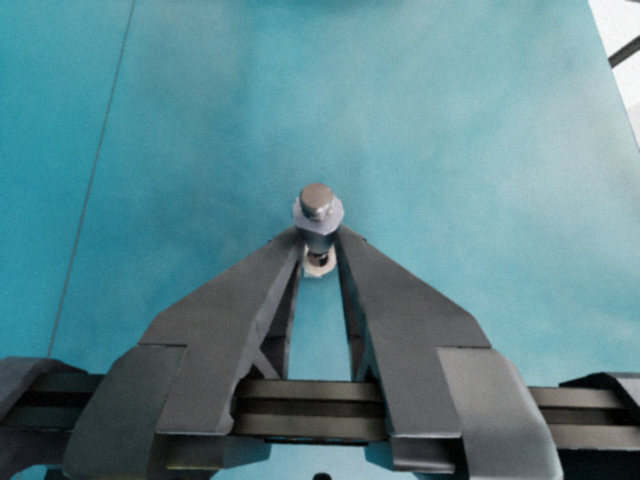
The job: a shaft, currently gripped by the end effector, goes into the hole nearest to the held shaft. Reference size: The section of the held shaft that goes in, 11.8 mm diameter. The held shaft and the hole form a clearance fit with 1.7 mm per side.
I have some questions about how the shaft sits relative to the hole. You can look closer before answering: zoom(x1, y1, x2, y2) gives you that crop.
zoom(250, 210, 350, 310)
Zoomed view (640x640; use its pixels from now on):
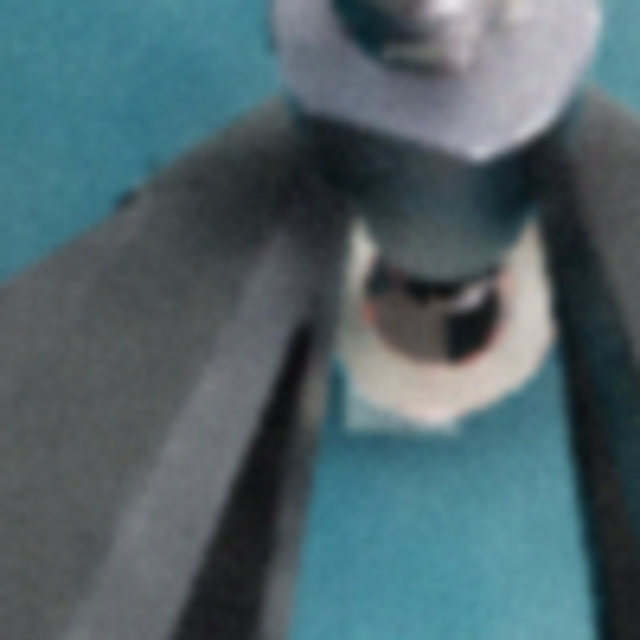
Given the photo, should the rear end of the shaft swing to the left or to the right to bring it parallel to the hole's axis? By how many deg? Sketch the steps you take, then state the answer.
Leading end at [449, 257]
50 mm back along its center line: [435, 46]
If it were straight, that would be at [534, 130]
The difference has a component of 97.6 px to the left
At about 15.82 px/mm, that's 97.6 / 15.82 = 6.2 mm
Its rear end leans asin(6.2 / 50) = 7° that way, so its leading end points to the right
Final answer: right, 7 degrees
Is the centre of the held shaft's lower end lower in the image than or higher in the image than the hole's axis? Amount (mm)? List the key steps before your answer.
Leading end at [449, 257], hole at [439, 292]
Gap along the axis ≈ 7.1 mm
Pushed straight in, it lands at [442, 268]
Its miss has a component of 23.7 px toward the top of the picture
Scale that way ≈ 9.6 px/mm
Offset = 23.7 / 9.6 = 2.5 mm
Final answer: higher, 2.5 mm
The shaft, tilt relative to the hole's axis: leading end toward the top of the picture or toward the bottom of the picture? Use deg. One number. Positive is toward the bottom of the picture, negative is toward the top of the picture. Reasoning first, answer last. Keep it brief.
Leading end at [449, 257]
50 mm back along its center line: [435, 46]
If it were straight, that would be at [534, 130]
The difference has a component of 84.2 px toward the top of the picture
At about 15.35 px/mm, that's 84.2 / 15.35 = 5.5 mm
Its rear end leans asin(5.5 / 50) = 6° that way, so its leading end points toward the bottom of the picture
Final answer: 6
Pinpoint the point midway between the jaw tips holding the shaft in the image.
[445, 116]
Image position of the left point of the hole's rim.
[364, 291]
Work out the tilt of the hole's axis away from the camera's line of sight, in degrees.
10 degrees
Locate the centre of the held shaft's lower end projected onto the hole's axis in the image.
[446, 282]
